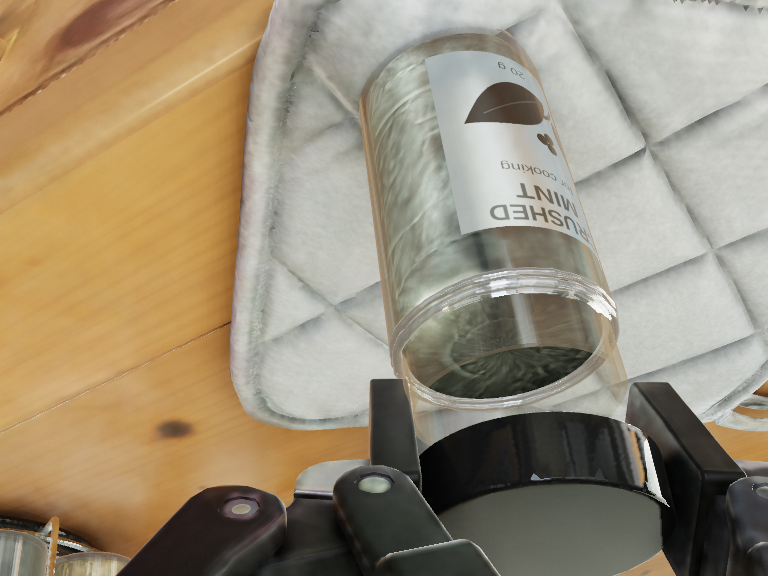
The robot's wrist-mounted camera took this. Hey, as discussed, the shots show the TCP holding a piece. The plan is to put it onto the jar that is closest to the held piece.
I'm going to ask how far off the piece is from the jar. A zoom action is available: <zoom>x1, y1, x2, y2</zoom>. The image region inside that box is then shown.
<zoom>310, 126, 760, 576</zoom>
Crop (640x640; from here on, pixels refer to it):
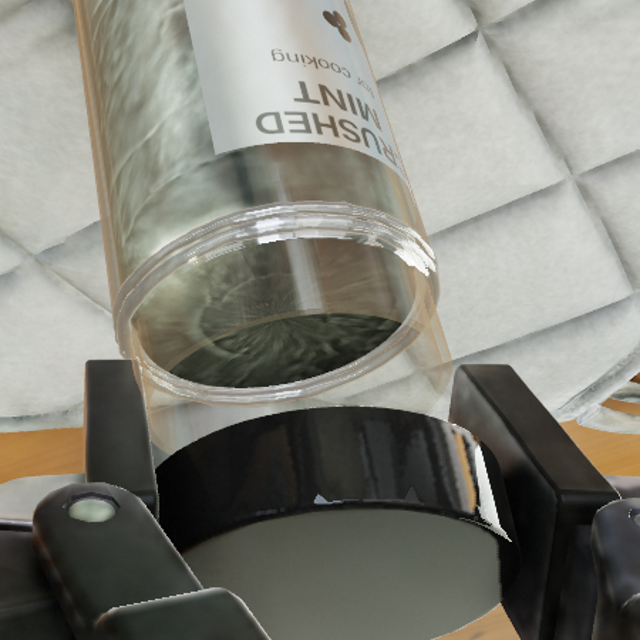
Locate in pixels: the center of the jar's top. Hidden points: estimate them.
(295, 397)
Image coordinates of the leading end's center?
(316, 499)
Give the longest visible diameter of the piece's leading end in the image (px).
365
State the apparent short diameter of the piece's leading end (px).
167
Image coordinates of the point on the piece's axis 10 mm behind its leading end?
(327, 574)
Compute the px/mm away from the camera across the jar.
3.8
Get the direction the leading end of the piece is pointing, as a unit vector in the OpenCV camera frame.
[-0.02, -0.77, 0.64]
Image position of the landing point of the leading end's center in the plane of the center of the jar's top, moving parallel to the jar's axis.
(298, 417)
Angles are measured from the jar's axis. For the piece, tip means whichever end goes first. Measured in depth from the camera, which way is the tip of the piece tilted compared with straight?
Away from the camera
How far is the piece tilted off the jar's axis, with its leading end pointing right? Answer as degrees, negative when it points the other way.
4
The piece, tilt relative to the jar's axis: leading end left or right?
right
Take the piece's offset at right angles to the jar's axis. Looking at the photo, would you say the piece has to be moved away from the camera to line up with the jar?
No
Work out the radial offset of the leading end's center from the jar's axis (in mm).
5.5
